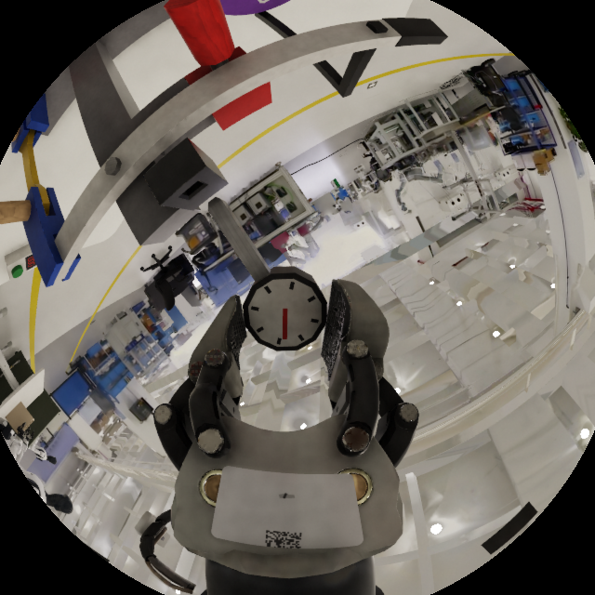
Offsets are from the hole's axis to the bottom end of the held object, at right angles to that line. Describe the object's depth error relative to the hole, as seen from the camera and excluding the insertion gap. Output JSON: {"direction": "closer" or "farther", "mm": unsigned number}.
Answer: {"direction": "farther", "mm": 8.6}
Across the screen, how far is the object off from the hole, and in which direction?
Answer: 5.8 mm to the right
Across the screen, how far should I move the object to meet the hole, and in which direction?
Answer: 5.8 mm to the left
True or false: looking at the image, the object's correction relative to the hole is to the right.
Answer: False
